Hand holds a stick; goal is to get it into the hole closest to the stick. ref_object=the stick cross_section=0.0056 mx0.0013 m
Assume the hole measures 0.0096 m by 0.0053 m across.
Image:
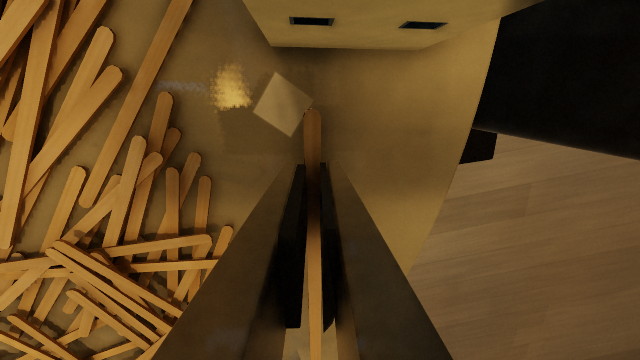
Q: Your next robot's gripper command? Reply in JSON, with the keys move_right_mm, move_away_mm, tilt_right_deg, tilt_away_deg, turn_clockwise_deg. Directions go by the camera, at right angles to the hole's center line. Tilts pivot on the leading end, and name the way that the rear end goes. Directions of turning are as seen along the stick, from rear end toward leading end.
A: {"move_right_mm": 0.1, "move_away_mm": -0.4, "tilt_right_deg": -1, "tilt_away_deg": 0, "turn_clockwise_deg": -9}
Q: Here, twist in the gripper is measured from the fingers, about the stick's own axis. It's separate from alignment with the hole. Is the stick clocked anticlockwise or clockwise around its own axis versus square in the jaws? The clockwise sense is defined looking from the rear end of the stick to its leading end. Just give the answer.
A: clockwise
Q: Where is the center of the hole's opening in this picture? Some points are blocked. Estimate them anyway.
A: [311, 21]
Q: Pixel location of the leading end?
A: [311, 108]
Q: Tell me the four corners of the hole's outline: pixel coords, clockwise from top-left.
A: [293, 17], [330, 18], [328, 25], [293, 24]
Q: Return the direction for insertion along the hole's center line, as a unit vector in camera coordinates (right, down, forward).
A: [0.01, -0.93, -0.37]
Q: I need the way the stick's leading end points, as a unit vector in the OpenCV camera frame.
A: [0.00, -0.93, -0.38]
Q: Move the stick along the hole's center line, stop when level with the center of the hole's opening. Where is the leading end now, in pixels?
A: [311, 21]
